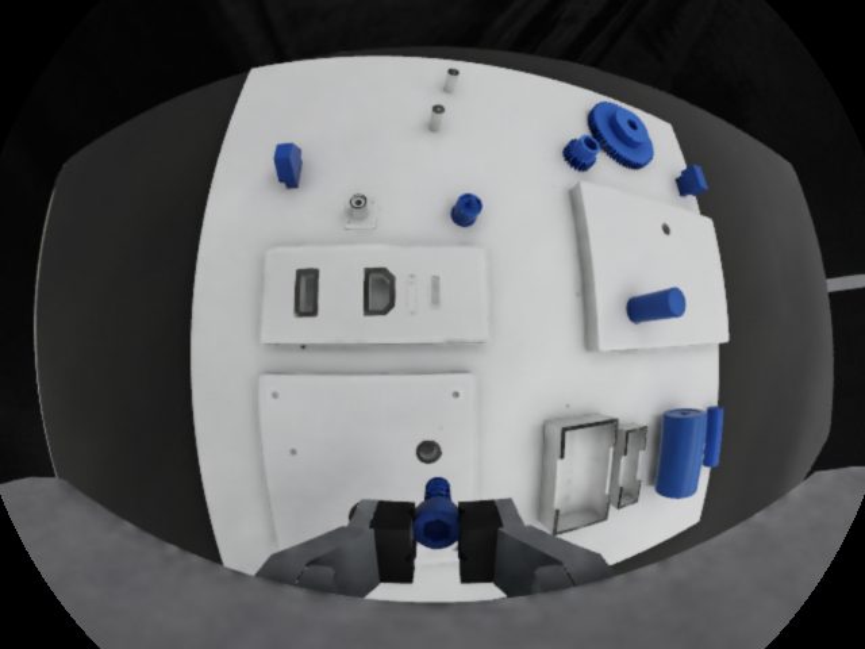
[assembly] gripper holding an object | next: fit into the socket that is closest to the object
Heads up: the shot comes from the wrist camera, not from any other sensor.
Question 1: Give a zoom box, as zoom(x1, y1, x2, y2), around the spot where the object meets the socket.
zoom(390, 410, 530, 550)
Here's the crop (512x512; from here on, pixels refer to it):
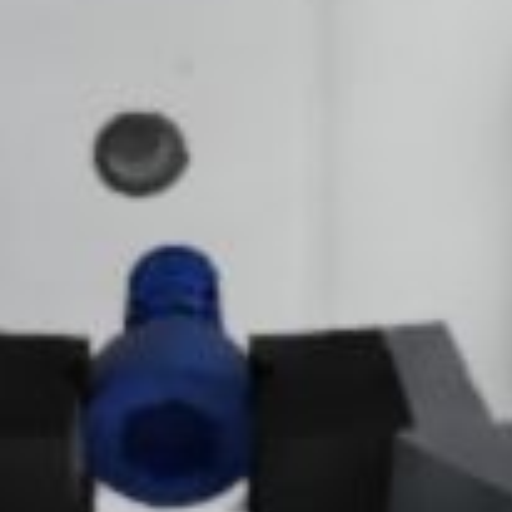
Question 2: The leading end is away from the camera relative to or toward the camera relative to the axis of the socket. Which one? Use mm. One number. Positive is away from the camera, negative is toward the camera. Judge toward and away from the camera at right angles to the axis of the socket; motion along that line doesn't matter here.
-4.7
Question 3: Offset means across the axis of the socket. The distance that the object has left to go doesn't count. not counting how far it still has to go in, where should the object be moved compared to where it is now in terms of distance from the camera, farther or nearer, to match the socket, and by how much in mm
farther, 4.7 mm
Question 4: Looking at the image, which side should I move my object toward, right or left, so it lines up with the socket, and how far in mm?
Right, 1.5 mm
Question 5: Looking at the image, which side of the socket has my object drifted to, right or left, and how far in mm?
Left, 1.5 mm
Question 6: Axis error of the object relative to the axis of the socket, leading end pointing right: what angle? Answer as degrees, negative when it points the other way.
9
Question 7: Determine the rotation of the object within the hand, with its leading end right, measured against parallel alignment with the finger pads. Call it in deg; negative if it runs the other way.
0
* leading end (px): [173, 281]
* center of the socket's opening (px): [140, 154]
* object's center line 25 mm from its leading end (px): [169, 415]
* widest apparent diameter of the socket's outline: 65 px
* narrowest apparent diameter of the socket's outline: 59 px
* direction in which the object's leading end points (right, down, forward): [0.03, 0.08, 1.00]
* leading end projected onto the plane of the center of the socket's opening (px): [118, 128]
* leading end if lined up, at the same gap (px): [205, 316]
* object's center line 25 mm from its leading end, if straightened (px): [223, 411]
